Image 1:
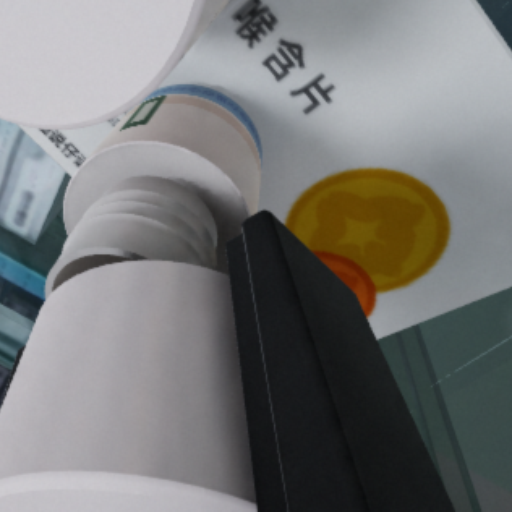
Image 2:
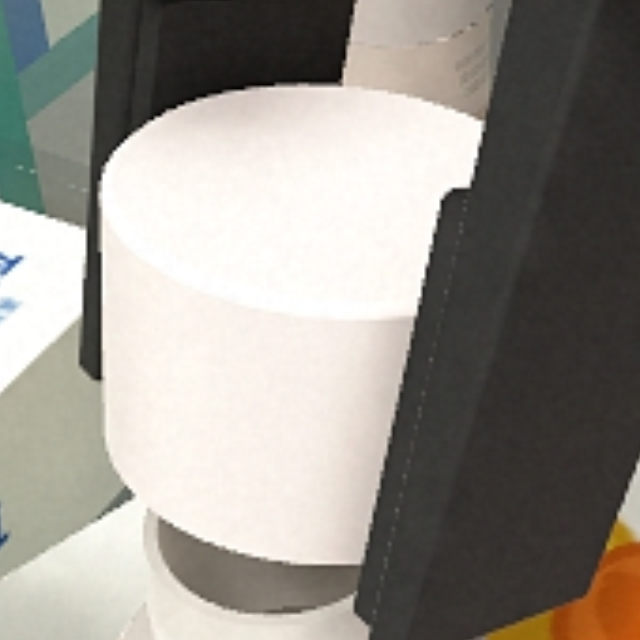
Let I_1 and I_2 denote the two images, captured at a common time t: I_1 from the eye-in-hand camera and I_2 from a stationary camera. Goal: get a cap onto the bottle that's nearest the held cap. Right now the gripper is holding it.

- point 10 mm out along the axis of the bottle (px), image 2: (272, 442)
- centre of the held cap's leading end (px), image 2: (317, 428)
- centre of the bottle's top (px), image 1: (118, 312)
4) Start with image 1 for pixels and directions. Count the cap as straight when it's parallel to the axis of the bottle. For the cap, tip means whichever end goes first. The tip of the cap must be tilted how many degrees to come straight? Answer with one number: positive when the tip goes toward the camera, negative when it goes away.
-4°
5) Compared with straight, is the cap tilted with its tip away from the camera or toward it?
It's tilted with its tip toward the camera.
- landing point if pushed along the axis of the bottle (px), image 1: (170, 334)
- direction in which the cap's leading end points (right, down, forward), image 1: [0.12, -0.60, 0.79]
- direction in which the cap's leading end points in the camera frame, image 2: [-0.07, 0.80, 0.59]
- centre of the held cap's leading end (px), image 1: (164, 353)
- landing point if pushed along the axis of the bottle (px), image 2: (319, 456)
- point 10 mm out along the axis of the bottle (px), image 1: (97, 361)
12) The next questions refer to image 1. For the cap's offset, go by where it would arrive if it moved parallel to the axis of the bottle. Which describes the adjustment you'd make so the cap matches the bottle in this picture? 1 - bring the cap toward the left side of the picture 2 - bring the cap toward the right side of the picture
1
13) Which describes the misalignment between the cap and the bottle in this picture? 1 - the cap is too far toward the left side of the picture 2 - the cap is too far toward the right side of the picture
2
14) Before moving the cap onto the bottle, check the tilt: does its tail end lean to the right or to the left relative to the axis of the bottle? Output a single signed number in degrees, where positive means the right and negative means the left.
+9
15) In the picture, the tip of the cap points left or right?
left
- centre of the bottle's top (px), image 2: (281, 519)
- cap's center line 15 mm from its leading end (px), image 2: (327, 295)
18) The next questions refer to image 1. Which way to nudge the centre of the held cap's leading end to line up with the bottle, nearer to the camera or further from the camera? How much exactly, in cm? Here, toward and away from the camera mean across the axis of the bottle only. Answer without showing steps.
0.05 cm nearer
